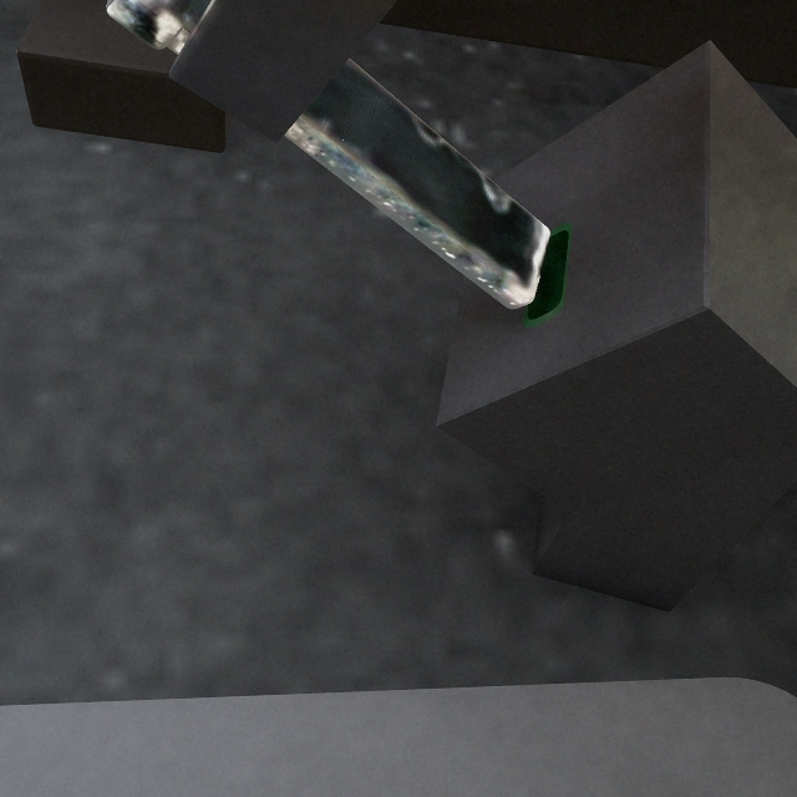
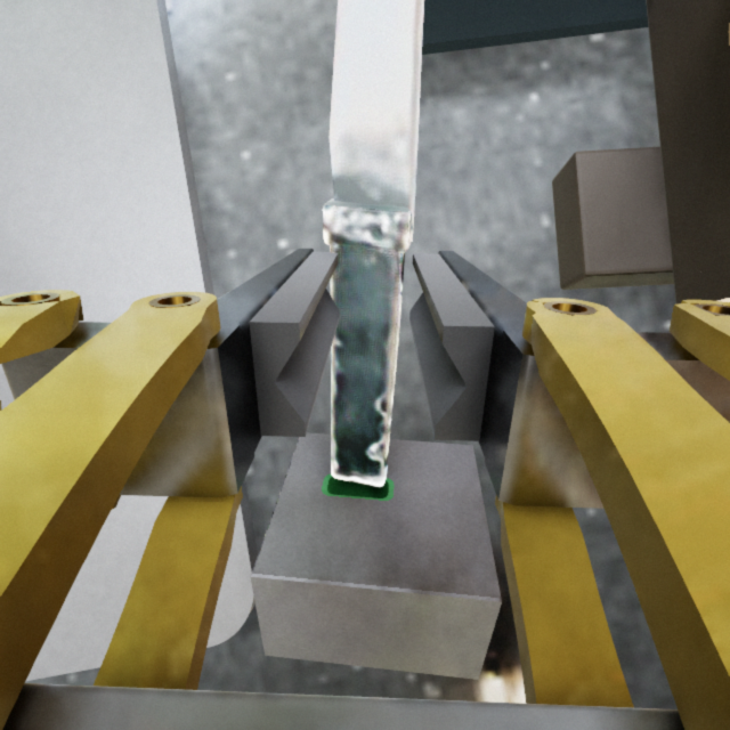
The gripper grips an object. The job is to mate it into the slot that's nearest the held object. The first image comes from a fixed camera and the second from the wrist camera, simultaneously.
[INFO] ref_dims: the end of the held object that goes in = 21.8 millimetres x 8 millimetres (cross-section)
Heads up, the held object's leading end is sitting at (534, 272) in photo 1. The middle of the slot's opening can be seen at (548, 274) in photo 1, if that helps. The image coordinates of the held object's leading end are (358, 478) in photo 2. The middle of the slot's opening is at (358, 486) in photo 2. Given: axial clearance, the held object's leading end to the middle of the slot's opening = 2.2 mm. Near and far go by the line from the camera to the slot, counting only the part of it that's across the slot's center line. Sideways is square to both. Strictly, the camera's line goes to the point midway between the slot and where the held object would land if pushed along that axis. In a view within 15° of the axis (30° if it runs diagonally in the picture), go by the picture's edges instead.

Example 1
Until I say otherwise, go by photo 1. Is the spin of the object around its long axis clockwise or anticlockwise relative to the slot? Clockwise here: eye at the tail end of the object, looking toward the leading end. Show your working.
Across its leading end, its midline runs from (524, 310) to (544, 236)
Matched to the slot, that would run from (529, 308) to (539, 238)
So it's rolled about 8° clockwise
Final answer: clockwise

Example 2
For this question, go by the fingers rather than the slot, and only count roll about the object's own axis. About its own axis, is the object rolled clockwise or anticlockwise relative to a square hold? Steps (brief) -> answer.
Across its leading end, its midline runs from (524, 310) to (544, 236)
Square in the fingers, that would run from (531, 306) to (537, 240)
So it's rolled about 11° clockwise
Final answer: clockwise

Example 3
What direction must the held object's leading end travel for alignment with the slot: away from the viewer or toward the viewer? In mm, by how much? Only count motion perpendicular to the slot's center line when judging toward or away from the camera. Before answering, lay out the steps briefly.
Photo 1: leading end at (534, 272), slot at (548, 274)
Photo 2: leading end at (358, 478), slot at (358, 486)
Let g be the gap along the axis, d the offset away from photo 1's camera, and s the offset downward in photo 1
s ≈ 1.6 mm
In photo 1 it looks 2.6 mm out along the axis: 0.85 g + 0.52 d = 2.6
In photo 2 it looks 0.2 mm across the axis (right is positive): 0.83 d - 0.55 s = 0.2
Solving: g = 2.3 mm, d = 1.3 mm
Final answer: 1.3 mm toward

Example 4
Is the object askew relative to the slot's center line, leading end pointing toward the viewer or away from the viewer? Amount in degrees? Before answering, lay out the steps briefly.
Leading end at (534, 272)
50 mm back along its center line: (365, 136)
If it were straight, that would be at (367, 136)
The difference has a component of 1.5 px away from the viewer
At about 1.6 px/mm, that's 1.5 / 1.6 = 0.9 mm
Its tail end leans asin(0.9 / 50) = 1° that way, so its leading end points toward the viewer
Final answer: 1 degree toward
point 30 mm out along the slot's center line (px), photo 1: (453, 196)
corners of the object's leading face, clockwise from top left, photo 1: (532, 241), (556, 230), (537, 305), (513, 314)
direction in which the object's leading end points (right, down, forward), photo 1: [0.74, 0.48, 0.46]
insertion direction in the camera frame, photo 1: [0.73, 0.48, 0.48]
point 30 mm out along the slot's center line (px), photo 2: (359, 425)
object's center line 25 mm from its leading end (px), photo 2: (360, 427)
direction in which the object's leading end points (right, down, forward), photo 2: [-0.03, 0.87, 0.49]
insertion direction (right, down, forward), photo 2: [-0.02, 0.86, 0.50]
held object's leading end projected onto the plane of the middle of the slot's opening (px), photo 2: (358, 482)
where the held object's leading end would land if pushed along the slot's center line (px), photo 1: (541, 277)

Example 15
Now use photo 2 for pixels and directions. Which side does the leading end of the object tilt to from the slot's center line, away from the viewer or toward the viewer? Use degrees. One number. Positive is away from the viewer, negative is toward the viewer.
-1

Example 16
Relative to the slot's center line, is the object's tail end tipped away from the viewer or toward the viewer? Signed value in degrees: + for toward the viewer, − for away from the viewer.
-1
